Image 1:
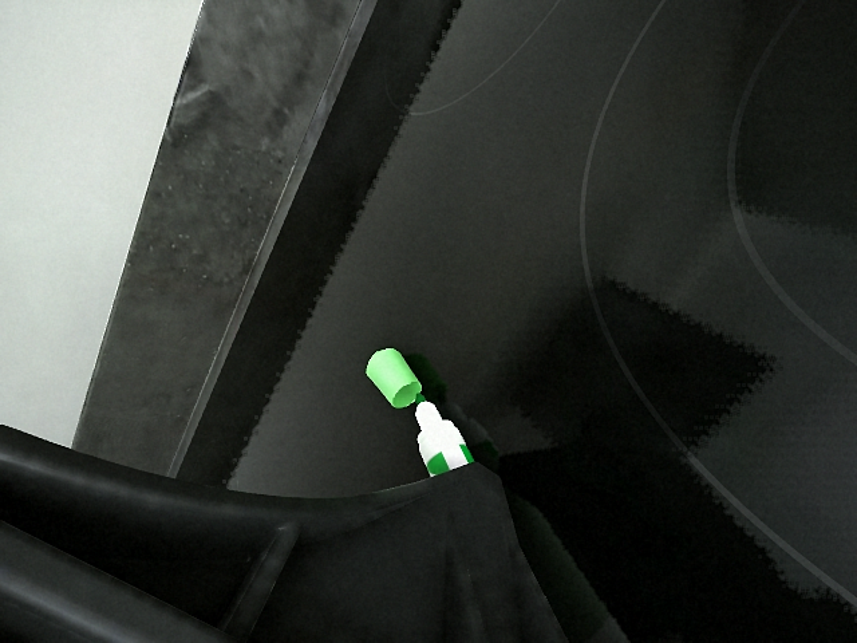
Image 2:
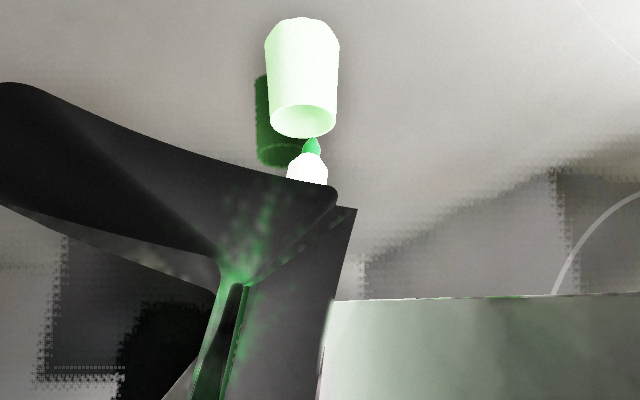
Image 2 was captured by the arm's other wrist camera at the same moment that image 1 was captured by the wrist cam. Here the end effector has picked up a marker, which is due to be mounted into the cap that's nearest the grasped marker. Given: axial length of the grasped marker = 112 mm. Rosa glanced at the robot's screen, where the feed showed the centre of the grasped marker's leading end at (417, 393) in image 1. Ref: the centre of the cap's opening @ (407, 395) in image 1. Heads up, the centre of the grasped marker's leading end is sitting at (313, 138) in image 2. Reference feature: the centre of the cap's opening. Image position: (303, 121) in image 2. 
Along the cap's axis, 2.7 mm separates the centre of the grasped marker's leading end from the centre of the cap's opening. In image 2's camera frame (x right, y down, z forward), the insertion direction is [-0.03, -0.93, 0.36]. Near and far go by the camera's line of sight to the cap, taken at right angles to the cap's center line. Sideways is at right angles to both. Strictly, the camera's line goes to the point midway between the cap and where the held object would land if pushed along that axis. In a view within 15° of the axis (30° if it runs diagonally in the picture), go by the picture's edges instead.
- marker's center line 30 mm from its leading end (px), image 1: (446, 456)
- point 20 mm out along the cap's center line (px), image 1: (431, 428)
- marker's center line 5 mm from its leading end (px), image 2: (310, 155)
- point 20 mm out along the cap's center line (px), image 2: (304, 200)
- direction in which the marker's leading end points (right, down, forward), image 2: [0.13, -0.87, 0.47]
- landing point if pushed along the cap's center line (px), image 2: (313, 129)
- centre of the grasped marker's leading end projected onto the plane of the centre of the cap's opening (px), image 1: (414, 389)
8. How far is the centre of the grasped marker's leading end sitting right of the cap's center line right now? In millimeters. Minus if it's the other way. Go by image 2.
2.4
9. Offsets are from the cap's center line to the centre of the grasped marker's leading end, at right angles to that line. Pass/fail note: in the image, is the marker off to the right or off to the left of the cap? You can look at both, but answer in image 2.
Off to the right
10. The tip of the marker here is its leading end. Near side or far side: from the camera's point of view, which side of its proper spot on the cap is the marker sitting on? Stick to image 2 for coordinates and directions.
Far side
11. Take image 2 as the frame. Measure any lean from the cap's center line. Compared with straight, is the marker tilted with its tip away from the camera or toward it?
It's tilted with its tip away from the camera.
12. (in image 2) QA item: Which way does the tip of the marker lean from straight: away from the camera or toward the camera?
The tip leans 7° away from the camera.
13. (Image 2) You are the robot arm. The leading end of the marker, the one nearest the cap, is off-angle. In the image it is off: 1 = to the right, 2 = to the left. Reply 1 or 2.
1
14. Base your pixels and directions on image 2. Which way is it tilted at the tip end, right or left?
right
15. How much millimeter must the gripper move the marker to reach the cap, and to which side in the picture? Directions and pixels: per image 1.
4.0 mm to the left
